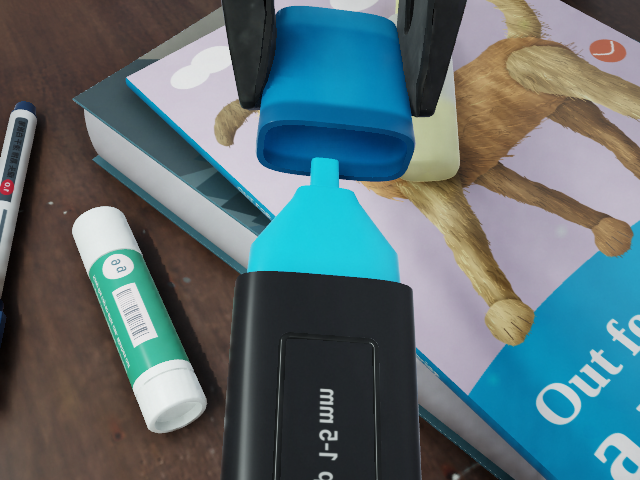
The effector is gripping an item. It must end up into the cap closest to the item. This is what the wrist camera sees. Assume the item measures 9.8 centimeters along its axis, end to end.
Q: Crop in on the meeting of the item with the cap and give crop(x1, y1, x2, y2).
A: crop(180, 80, 470, 370)
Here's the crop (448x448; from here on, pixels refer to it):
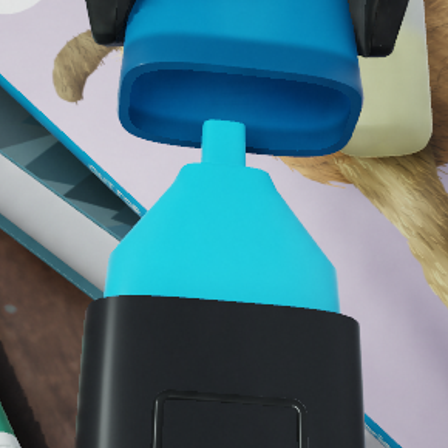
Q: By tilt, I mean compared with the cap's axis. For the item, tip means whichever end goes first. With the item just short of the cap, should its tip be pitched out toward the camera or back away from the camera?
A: Back away from the camera
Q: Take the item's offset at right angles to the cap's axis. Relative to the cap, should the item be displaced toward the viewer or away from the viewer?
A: Toward the viewer
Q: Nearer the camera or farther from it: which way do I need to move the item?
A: Nearer the camera.
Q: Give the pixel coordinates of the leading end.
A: (223, 120)
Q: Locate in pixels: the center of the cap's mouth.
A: (239, 111)
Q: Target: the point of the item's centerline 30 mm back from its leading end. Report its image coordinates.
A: (219, 373)
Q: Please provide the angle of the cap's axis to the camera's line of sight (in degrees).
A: 47°
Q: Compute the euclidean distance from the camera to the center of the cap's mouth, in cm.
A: 12.0 cm
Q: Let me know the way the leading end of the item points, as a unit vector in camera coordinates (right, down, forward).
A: [0.02, -0.88, 0.48]
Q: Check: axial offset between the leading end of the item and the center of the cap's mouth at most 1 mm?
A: Yes
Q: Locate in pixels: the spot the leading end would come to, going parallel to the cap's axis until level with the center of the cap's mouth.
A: (223, 115)
